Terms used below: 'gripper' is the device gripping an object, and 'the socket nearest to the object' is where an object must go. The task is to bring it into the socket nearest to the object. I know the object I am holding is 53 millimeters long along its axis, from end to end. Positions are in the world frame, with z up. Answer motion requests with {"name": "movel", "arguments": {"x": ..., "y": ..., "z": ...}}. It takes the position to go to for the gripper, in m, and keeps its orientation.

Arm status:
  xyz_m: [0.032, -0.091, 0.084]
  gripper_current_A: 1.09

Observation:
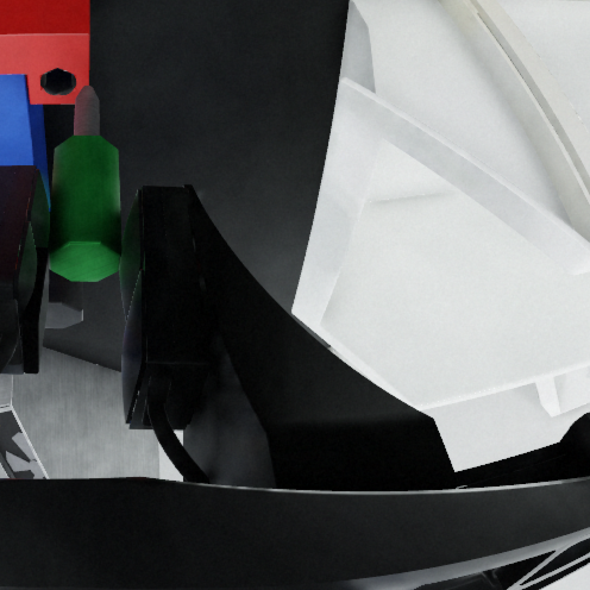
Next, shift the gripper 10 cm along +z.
{"name": "movel", "arguments": {"x": 0.032, "y": -0.091, "z": 0.184}}
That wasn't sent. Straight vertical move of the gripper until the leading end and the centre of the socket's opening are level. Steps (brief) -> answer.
Now at [0.032, -0.091, 0.084]
Move by [0.000, 0.000, -0.003]
x: 0.032 + 0.000 = 0.032
y: -0.091 + 0.000 = -0.091
z: 0.084 - 0.003 = 0.081
Answer: {"name": "movel", "arguments": {"x": 0.032, "y": -0.091, "z": 0.081}}
